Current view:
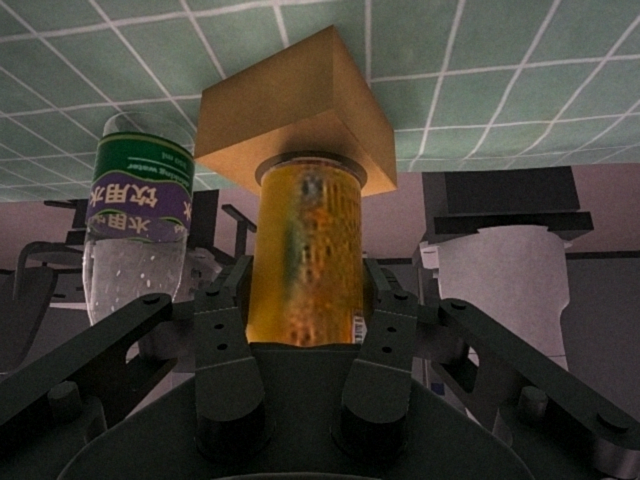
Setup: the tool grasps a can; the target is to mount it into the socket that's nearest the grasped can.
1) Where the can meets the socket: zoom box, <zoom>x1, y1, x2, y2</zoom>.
<zoom>110, 10, 500, 400</zoom>
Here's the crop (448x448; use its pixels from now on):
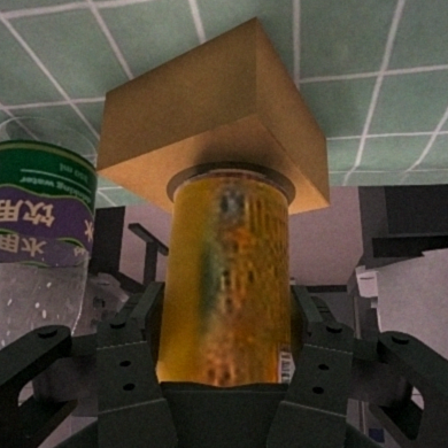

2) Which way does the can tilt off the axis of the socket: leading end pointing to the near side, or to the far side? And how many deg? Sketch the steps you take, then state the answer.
If it were straight, the can would be seen about 64° from end-on
It's seen about 64° from end-on
Its back end leans 64 - 64 = 0°
Final answer: 0 deg

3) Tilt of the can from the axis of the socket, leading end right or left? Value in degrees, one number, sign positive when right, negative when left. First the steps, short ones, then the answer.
Leading end at (231, 201)
50 mm back along its center line: (226, 315)
If it were straight, that would be at (229, 315)
The difference has a component of 2.7 px left
At about 2.51 px/mm, that's 2.7 / 2.51 = 1.1 mm
Its back end leans asin(1.1 / 50) = 1° that way, so its leading end points right
Final answer: 1

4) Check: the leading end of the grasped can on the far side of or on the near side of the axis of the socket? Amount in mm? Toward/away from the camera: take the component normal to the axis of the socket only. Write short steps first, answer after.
Leading end at (231, 201), socket at (231, 196)
Gap along the axis ≈ 16.1 mm
Pushed straight in, it lands at (232, 168)
Its miss has a component of 27.2 px to the near side
Scale that way ≈ 1.01 px/mm
Offset = 27.2 / 1.01 = 26.9 mm
Final answer: 26.9 mm to the near side
